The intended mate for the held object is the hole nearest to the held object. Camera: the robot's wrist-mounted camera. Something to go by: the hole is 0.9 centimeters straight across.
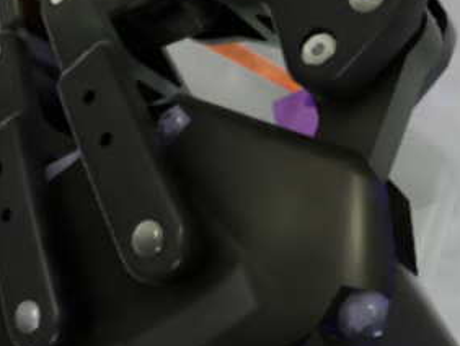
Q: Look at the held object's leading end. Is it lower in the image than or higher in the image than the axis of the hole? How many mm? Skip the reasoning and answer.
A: 2 mm higher

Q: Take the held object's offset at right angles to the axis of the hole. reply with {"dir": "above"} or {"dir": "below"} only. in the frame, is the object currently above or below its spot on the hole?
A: {"dir": "above"}

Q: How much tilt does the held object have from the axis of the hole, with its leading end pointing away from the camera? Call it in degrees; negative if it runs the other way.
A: +16

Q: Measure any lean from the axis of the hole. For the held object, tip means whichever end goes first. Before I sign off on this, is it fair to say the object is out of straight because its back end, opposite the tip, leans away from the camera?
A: No

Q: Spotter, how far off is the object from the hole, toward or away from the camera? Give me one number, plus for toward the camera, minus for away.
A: -6 mm

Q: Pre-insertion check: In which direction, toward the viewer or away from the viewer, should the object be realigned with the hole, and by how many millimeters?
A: Toward the viewer, 6 mm

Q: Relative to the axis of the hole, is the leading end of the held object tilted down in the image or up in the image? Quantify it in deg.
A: 1° up
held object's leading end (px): (294, 85)
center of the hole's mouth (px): (312, 99)
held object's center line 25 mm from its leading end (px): (276, 75)
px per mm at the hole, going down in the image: 2.0
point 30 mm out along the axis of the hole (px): (279, 80)
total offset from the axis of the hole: 7 mm
